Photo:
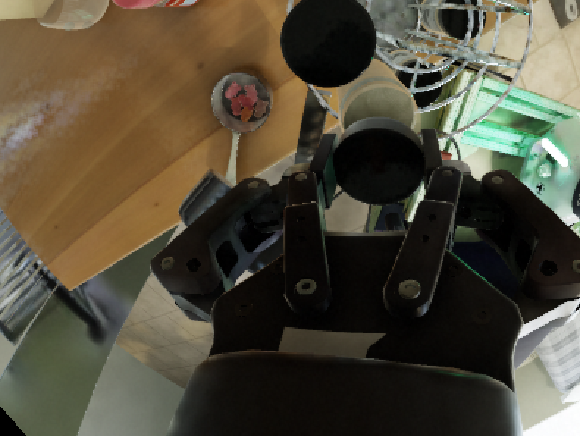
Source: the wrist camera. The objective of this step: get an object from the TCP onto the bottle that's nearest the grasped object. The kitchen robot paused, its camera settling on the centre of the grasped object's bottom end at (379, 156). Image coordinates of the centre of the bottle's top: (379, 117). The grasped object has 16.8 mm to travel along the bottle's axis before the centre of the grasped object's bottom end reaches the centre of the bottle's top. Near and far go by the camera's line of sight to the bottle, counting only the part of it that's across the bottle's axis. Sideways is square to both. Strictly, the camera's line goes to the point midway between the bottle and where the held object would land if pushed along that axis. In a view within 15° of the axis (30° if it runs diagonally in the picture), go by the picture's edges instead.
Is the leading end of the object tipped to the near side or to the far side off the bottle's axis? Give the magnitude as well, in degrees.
2 degrees to the near side

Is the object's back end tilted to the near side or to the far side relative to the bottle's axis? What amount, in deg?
2 degrees to the far side

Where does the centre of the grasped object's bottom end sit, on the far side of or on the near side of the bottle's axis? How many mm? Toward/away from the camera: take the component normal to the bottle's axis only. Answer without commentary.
13.5 mm to the far side

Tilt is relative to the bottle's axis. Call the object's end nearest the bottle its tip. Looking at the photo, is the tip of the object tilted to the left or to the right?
To the right.

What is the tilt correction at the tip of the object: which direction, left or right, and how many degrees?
Left, 13°
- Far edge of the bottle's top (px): (390, 147)
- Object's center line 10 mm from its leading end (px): (378, 167)
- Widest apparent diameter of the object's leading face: 89 px
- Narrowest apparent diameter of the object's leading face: 75 px
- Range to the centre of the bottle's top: 17.5 cm
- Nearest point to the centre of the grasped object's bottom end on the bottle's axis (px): (384, 128)
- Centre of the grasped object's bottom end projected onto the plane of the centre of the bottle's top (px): (375, 143)
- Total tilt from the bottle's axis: 13 degrees
